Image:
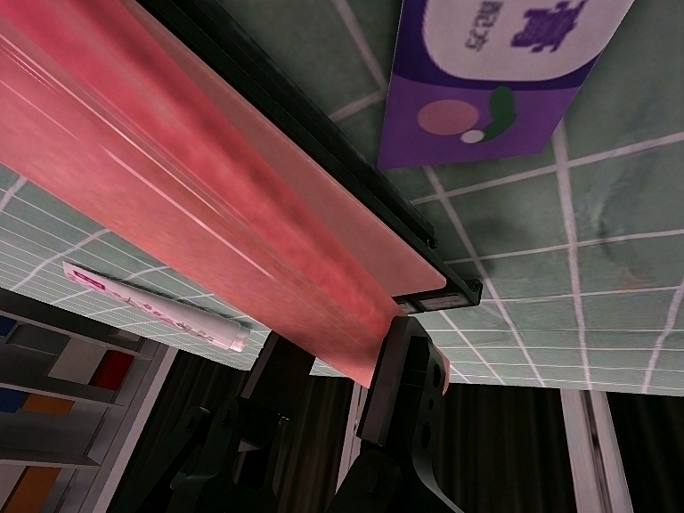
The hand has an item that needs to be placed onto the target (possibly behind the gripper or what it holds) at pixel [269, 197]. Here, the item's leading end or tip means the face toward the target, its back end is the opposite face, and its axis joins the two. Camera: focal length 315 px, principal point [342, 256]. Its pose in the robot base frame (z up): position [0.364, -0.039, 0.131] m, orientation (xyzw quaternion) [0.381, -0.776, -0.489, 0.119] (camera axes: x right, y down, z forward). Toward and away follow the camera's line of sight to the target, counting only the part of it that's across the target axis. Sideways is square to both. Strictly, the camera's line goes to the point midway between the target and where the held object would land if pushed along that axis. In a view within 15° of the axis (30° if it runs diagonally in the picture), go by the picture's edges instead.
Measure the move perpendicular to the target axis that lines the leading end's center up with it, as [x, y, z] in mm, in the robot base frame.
[3.2, 13.7, 0.0]
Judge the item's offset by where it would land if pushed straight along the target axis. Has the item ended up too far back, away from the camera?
No
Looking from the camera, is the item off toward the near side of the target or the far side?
Near side
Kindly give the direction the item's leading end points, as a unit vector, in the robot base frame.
[-0.08, -0.07, -0.99]
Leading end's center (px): [279, 247]
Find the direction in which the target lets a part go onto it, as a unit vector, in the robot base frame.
[0.00, 0.00, -1.00]
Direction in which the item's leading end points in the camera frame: [0.29, -0.82, 0.49]
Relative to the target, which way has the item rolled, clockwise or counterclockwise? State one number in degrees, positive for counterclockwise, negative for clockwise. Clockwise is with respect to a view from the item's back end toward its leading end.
-10
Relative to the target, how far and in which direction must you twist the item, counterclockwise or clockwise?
Twist it 10° counterclockwise.
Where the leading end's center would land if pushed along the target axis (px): [299, 188]
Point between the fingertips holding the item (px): [349, 336]
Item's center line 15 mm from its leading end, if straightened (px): [264, 292]
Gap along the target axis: 24 mm
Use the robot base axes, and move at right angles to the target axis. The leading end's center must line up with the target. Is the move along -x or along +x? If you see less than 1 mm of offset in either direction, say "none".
+x
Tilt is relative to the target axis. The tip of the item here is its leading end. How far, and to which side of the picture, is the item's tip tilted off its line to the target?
6° to the right
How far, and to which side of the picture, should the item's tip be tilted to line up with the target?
6° to the left
